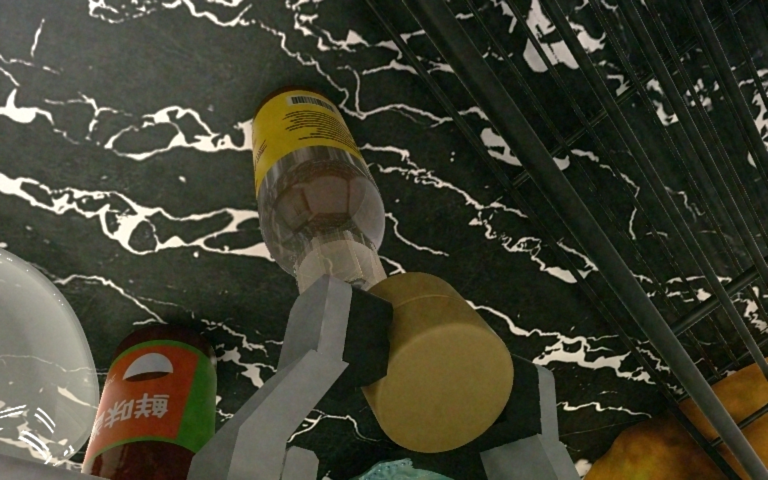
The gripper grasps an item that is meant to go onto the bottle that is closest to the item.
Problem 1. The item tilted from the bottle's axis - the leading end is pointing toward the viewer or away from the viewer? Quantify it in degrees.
away, 7 degrees
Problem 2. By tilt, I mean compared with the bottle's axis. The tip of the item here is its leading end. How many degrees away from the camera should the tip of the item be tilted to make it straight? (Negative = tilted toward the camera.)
-7°
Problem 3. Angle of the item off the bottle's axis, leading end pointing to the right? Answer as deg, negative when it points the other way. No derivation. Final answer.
-7
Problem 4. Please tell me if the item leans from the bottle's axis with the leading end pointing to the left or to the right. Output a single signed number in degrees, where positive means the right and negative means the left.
-7
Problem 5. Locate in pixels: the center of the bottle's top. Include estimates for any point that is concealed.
(350, 313)
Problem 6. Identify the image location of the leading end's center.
(405, 330)
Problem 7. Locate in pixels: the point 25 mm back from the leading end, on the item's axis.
(445, 388)
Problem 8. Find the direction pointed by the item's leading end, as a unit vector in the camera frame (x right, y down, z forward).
[-0.28, -0.33, 0.90]
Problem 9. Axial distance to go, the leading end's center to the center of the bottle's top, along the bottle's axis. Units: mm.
13.7 mm
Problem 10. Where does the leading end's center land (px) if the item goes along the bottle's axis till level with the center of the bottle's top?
(392, 298)
